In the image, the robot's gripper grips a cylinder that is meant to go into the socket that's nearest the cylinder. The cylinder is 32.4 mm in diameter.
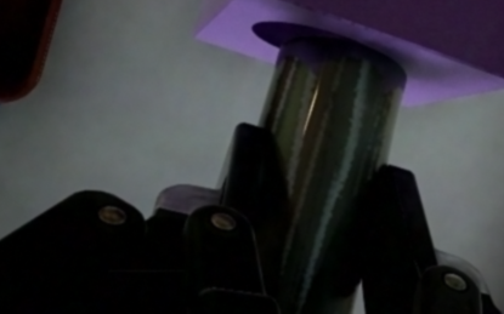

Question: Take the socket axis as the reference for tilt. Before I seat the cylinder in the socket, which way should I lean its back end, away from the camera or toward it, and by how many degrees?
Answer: Away from the camera, by 7 degrees.
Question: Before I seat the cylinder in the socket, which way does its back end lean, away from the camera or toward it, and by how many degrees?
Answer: Toward the camera, by 7 degrees.
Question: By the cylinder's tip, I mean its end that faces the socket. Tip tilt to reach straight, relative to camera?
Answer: 7° toward the camera.
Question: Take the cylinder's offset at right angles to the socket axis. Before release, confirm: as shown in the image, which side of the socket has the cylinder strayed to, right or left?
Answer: Right
